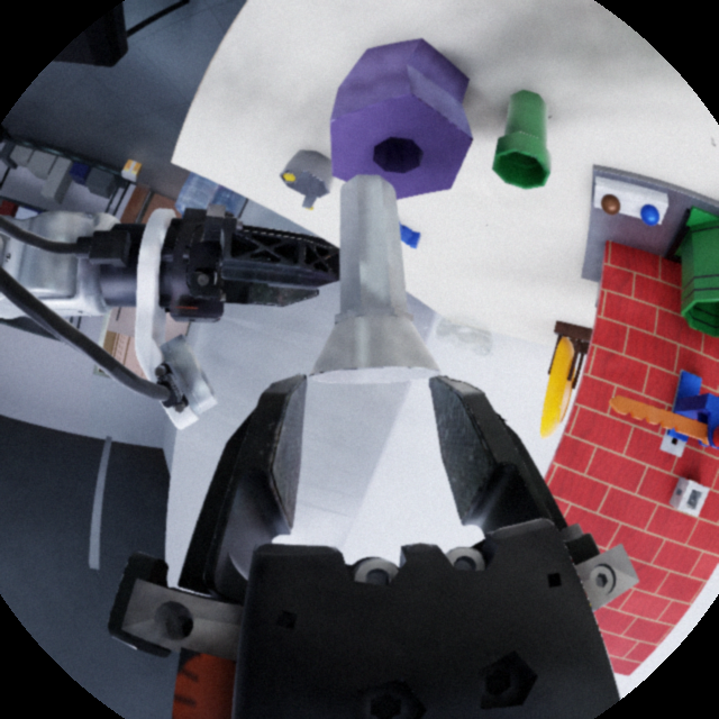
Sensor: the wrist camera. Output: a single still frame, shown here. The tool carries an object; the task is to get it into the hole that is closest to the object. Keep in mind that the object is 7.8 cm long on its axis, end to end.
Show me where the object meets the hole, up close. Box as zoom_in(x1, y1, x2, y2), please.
zoom_in(240, 80, 530, 370)
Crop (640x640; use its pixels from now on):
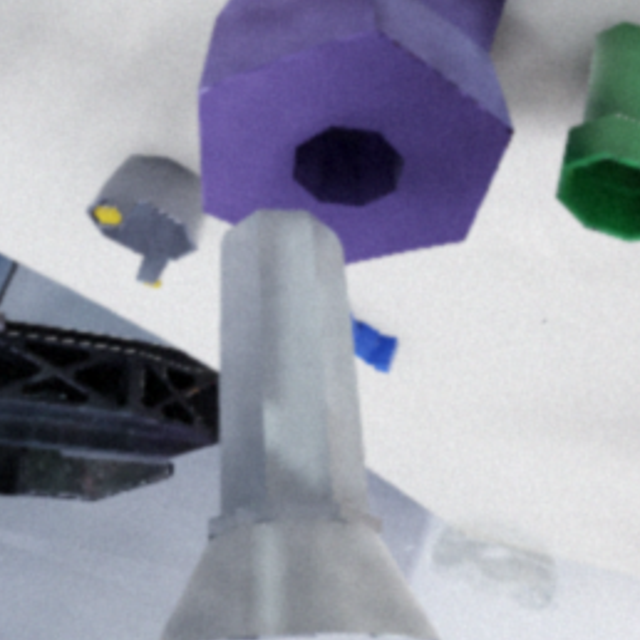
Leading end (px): (279, 245)
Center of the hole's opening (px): (347, 168)
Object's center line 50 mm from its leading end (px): (291, 481)
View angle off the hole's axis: 39.9 degrees
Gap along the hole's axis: 0.028 m
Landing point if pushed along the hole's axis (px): (285, 157)
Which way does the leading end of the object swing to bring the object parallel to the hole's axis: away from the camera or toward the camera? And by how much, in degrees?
Away, 0.9 degrees
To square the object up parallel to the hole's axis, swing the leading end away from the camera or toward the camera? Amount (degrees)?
Away, 0.9 degrees
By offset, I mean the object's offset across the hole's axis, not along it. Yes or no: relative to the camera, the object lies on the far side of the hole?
No
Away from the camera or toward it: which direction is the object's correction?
Away from the camera.
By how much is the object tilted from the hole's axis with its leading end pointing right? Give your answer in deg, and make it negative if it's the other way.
-4.9
